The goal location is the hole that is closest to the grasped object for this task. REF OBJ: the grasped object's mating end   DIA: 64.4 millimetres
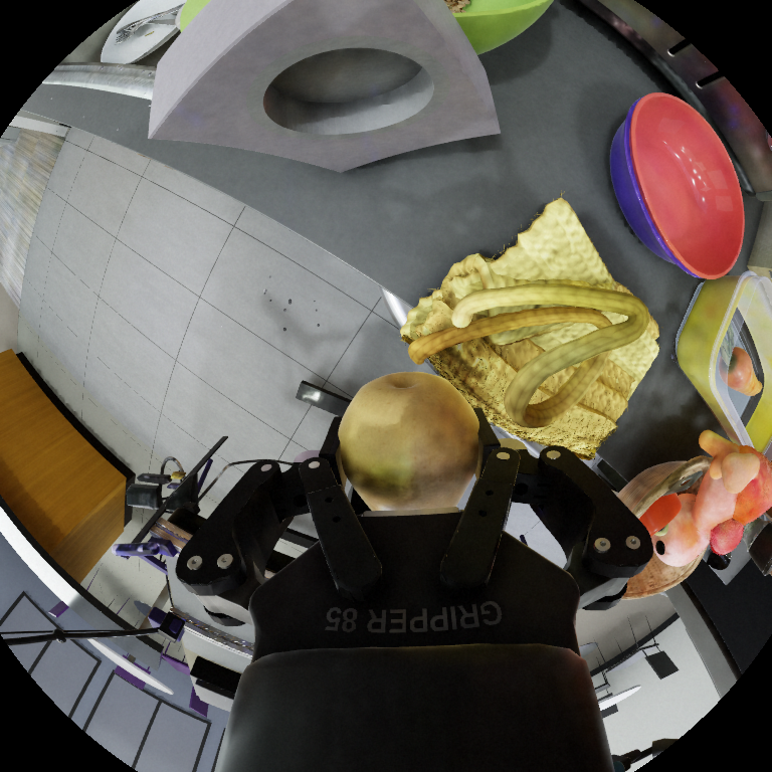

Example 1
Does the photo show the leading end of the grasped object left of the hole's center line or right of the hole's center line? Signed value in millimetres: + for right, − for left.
8

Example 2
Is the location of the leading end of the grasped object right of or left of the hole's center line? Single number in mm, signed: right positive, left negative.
8

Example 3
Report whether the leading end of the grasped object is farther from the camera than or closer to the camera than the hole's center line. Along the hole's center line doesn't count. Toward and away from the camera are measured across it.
Farther

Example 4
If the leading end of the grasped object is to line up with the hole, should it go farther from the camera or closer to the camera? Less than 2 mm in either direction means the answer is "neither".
Closer

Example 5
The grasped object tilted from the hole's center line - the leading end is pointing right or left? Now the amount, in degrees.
0°

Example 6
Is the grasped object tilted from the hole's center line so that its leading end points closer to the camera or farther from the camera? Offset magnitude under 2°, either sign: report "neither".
neither

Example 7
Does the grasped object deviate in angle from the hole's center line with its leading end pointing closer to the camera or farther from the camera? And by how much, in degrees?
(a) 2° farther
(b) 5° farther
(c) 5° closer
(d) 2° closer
d
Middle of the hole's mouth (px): (349, 99)
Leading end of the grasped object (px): (402, 380)
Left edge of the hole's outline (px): (266, 116)
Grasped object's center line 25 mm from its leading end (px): (407, 431)
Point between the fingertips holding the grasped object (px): (407, 423)
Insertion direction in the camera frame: [-0.11, -0.94, -0.33]
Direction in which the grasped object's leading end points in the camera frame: [-0.11, -0.93, -0.35]
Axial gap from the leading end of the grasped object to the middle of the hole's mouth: 119 mm
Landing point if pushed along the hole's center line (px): (371, 111)
